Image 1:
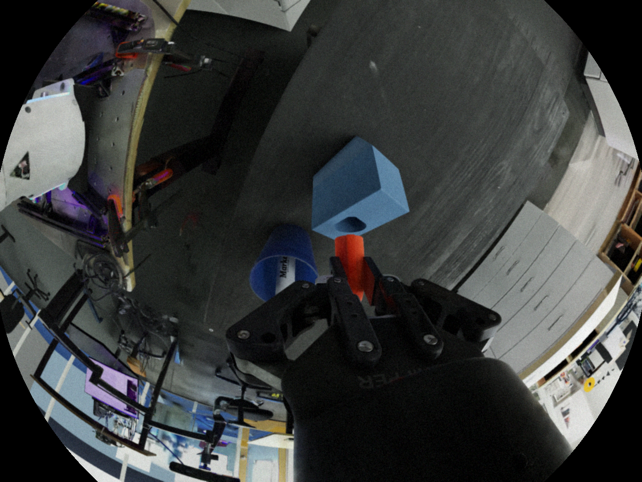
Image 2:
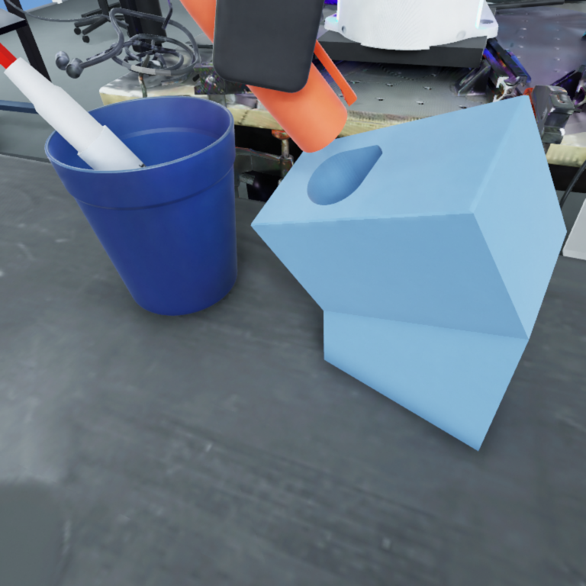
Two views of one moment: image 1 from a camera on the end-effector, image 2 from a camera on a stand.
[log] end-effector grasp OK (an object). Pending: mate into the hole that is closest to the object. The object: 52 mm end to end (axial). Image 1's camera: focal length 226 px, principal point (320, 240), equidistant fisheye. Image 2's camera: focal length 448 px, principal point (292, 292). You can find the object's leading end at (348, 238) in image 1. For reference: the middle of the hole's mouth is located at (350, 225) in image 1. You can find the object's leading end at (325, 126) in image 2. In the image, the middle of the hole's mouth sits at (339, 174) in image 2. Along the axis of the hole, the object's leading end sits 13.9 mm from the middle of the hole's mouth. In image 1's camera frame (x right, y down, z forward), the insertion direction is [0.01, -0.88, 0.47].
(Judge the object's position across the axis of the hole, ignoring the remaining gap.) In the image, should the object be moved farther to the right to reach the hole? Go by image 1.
Yes

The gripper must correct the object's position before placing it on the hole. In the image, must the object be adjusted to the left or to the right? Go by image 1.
To the right

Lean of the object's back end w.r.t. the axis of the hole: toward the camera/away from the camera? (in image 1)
away

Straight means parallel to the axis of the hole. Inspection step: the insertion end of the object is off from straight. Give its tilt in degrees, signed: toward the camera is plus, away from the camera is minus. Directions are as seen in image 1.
6.9°

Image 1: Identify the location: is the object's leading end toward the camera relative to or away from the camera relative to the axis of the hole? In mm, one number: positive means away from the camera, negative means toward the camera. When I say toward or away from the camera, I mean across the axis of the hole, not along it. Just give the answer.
-4.0

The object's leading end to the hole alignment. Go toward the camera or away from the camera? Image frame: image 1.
away

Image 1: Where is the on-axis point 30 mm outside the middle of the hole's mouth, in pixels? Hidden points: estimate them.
(352, 258)

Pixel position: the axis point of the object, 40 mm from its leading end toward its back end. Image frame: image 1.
(351, 288)

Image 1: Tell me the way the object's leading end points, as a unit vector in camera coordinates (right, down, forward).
[-0.01, -0.93, 0.36]

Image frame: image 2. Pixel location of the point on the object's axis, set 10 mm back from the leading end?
(303, 98)

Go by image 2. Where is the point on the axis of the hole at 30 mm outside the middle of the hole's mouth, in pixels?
(283, 86)

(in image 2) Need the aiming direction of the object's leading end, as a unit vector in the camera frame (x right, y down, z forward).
[0.64, 0.54, 0.55]

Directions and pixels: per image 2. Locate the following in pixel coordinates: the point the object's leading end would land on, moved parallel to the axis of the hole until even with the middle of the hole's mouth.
(348, 164)

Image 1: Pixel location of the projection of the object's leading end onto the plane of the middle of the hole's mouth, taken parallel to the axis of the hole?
(348, 223)
